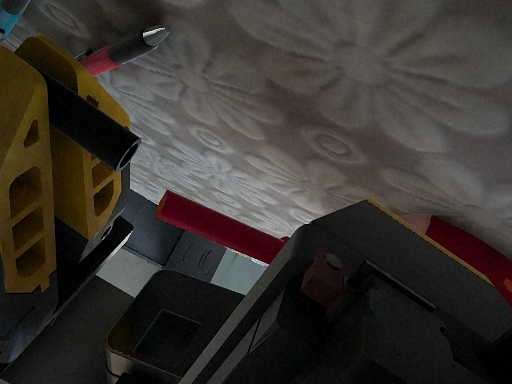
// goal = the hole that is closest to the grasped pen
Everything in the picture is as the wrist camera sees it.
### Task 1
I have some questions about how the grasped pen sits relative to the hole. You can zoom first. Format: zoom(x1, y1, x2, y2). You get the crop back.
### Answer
zoom(40, 60, 290, 310)
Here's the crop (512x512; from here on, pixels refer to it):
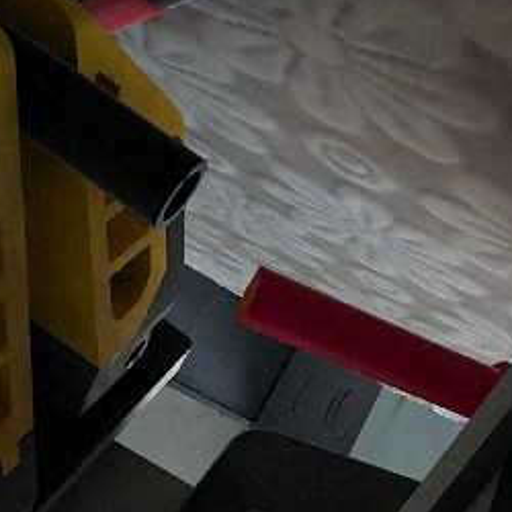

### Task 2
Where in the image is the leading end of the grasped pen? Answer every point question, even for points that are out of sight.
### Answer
[249, 293]

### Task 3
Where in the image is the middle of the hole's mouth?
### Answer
[182, 195]

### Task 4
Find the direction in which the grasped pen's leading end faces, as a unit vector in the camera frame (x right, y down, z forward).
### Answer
[-0.86, -0.40, -0.33]

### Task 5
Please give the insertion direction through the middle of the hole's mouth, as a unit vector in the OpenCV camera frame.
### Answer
[-0.81, -0.58, -0.05]

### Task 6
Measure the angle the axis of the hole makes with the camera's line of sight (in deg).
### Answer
78°

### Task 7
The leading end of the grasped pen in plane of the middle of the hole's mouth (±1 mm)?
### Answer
no

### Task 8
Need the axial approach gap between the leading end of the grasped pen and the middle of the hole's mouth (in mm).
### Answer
13.9 mm

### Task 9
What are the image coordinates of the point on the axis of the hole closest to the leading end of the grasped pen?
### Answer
[274, 260]

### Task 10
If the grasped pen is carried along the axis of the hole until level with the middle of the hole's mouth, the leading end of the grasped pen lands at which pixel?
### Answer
[155, 227]

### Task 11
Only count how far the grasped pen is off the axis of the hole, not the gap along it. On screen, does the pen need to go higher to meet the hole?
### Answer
Yes

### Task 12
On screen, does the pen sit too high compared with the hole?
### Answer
No

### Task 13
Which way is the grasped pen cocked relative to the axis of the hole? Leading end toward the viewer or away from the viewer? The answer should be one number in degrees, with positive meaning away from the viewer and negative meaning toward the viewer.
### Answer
-16

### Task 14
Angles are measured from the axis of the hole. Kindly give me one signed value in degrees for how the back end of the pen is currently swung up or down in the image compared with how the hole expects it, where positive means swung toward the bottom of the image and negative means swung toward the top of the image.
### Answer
-12°

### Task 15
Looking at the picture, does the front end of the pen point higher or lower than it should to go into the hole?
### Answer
lower

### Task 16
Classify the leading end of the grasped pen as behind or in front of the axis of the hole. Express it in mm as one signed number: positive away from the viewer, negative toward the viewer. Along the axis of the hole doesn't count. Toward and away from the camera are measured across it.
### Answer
-1.4

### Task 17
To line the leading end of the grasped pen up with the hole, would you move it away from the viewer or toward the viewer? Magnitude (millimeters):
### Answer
away, 1.4 mm
